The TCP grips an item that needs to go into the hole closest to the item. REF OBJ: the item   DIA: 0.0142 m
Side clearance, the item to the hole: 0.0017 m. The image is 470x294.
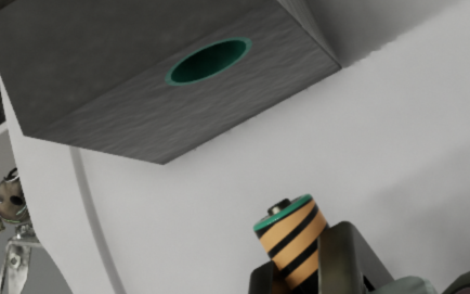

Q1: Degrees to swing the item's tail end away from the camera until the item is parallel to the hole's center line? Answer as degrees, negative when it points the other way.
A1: -12
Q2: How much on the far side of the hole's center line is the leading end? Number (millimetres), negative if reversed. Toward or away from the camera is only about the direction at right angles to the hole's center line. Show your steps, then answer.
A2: Leading end at (277, 203), hole at (208, 62)
Gap along the axis ≈ 33.0 mm
Pushed straight in, it lands at (213, 67)
Its miss has a component of 6.9 px away from the camera
Scale that way ≈ 1.47 px/mm
Offset = 6.9 / 1.47 = 4.7 mm
Answer: 4.7
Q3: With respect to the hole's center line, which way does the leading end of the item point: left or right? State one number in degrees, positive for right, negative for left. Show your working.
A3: Leading end at (277, 203)
10 mm back along its center line: (301, 245)
If it were straight, that would be at (297, 248)
The difference has a component of 4.7 px right
At about 4.84 px/mm, that's 4.7 / 4.84 = 1.0 mm
Its tail end leans asin(1.0 / 10) = 6° that way, so its leading end points left
Answer: -6
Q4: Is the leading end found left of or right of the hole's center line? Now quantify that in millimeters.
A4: 0.4 mm right
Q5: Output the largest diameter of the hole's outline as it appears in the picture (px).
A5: 82
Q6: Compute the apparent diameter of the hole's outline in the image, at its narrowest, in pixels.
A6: 26
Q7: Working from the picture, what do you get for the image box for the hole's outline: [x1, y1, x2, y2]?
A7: [170, 40, 245, 82]
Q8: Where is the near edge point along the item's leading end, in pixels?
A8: (278, 205)
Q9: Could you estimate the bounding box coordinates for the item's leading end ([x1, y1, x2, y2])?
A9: [249, 187, 304, 220]
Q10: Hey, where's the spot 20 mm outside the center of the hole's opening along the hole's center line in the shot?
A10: (247, 144)
